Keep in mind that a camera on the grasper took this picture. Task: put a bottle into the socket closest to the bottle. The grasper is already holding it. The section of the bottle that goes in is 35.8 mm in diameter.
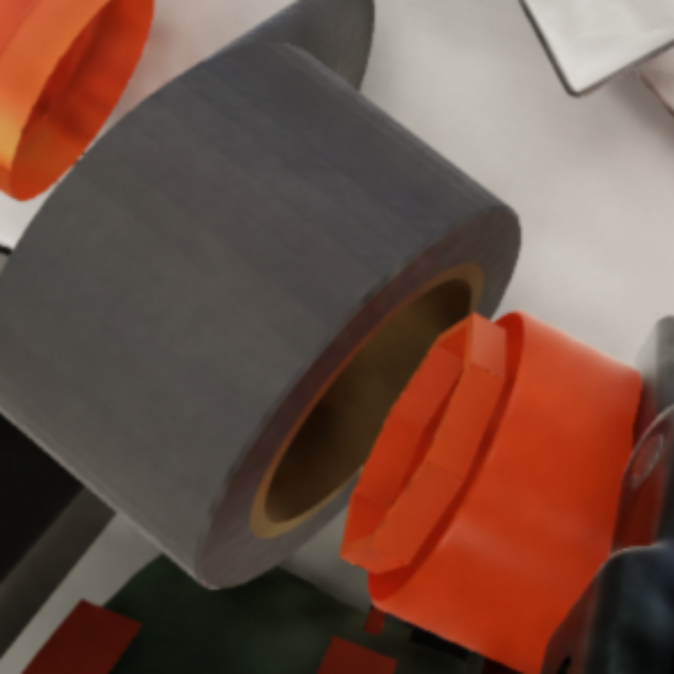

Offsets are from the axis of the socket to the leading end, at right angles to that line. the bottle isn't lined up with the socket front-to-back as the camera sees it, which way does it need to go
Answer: back, away from the camera

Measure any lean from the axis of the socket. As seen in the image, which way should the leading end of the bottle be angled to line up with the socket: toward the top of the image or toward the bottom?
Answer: top

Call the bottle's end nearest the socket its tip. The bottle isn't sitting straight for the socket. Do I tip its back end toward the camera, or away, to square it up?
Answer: Toward

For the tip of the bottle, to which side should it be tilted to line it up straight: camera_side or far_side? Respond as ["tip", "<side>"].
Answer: ["tip", "far_side"]
